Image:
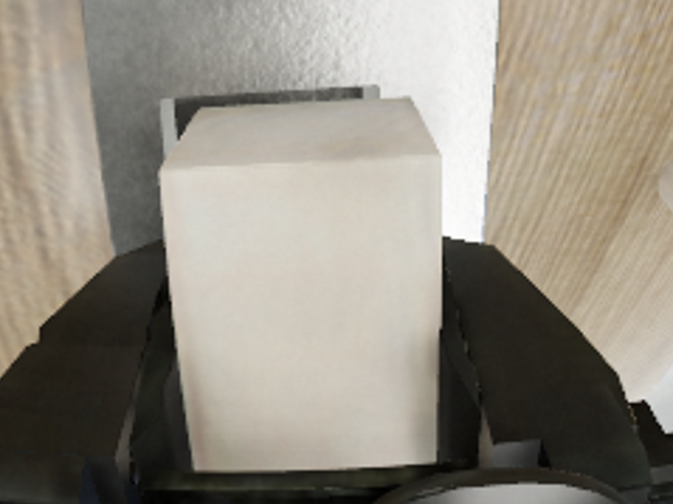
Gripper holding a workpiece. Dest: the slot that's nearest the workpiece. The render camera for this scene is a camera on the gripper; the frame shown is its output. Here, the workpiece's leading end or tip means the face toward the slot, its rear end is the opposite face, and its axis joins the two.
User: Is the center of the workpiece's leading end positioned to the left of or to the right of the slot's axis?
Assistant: right
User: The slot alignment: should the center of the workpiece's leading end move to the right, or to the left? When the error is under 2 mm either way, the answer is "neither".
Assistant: left
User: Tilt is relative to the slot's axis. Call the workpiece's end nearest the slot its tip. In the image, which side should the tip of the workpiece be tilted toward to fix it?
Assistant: Left
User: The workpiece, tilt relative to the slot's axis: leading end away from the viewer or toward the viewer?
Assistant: away
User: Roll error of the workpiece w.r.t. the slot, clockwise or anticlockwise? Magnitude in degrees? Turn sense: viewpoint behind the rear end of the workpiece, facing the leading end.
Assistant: 1° anticlockwise
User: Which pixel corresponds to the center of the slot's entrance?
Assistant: [278, 278]
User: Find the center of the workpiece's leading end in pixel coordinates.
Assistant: [313, 303]
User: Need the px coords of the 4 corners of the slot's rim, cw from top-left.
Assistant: [158, 93], [380, 84], [373, 414], [200, 425]
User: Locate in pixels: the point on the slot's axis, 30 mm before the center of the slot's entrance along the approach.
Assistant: [290, 413]
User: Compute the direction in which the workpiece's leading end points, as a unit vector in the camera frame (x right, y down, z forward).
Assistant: [-0.05, -0.15, 0.99]
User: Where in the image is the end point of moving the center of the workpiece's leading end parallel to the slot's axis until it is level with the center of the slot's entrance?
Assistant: [309, 276]
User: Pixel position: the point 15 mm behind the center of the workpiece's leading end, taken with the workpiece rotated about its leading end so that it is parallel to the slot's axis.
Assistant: [323, 369]
